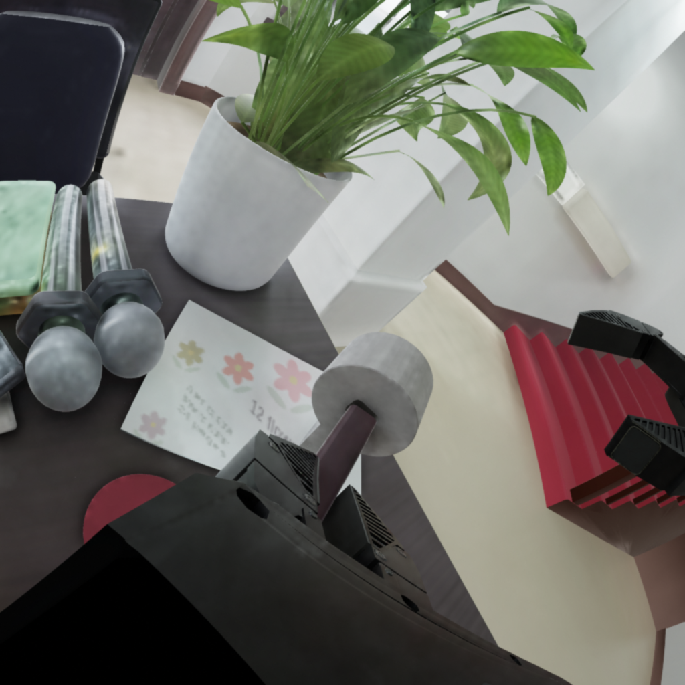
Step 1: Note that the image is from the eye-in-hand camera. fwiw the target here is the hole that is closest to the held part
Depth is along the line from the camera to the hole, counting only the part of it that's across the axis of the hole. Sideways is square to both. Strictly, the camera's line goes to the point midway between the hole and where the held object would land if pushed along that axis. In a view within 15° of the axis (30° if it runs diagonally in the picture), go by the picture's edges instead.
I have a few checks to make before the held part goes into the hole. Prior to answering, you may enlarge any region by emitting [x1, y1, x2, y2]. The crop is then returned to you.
[280, 370, 420, 510]
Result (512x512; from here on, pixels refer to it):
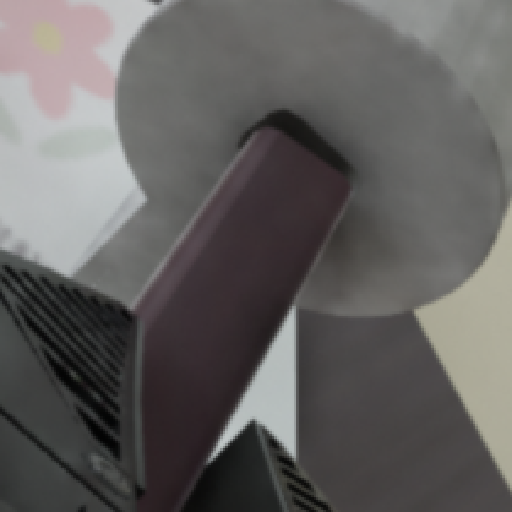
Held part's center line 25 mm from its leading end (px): (241, 261)
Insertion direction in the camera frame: [0.41, -0.43, 0.80]
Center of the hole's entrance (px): (299, 164)

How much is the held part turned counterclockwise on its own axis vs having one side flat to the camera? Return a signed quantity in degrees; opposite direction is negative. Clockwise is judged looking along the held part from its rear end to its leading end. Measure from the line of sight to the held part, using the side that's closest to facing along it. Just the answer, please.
-6

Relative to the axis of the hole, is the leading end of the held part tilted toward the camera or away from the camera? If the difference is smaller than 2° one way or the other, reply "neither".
Away

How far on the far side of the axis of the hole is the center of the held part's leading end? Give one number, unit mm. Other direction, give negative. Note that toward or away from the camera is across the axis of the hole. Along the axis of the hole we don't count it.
-0.8

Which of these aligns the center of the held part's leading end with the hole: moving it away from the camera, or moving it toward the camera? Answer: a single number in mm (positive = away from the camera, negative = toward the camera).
0.8
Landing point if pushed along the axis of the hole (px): (301, 162)

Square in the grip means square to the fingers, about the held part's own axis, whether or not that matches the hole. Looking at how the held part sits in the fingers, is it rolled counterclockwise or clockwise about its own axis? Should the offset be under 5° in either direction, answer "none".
Counterclockwise

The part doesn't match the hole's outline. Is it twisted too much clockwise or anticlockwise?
anticlockwise

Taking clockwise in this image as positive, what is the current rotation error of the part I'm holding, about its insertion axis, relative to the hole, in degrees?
-11°
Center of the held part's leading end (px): (290, 181)
